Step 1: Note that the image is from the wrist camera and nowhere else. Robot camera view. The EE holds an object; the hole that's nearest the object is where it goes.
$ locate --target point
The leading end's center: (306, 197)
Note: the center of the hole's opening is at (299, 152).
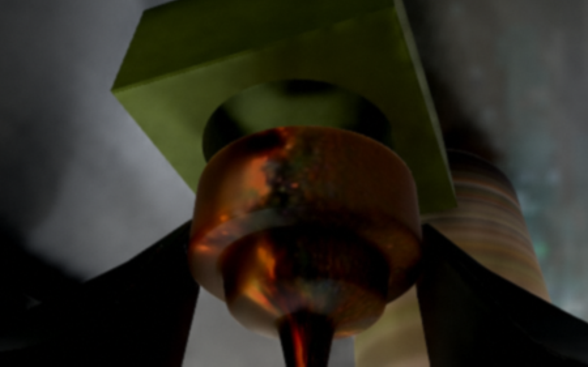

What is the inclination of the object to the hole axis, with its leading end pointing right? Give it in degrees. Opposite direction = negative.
0
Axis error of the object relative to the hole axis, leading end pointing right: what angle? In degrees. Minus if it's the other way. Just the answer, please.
0
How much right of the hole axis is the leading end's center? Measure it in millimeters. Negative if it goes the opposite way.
+3
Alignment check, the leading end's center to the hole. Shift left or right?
left
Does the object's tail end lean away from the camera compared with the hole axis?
yes
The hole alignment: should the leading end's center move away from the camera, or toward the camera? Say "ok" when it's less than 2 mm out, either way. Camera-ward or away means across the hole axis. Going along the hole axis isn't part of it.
away
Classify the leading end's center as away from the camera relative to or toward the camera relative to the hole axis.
toward
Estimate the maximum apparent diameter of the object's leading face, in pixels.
218
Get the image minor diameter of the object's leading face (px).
129
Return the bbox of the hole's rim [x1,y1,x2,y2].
[201, 79, 396, 210]
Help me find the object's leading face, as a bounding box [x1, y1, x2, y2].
[198, 123, 416, 253]
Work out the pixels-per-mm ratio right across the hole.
3.3
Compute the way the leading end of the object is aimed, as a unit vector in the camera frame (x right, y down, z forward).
[0.01, -0.71, 0.71]
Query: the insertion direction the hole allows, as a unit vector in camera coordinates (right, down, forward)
[0.01, -0.68, 0.73]
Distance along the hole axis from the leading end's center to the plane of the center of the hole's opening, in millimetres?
22 mm
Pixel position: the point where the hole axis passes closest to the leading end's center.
(296, 213)
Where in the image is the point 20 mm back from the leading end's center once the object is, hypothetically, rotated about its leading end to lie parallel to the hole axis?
(305, 264)
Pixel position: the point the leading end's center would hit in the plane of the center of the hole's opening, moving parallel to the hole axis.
(308, 136)
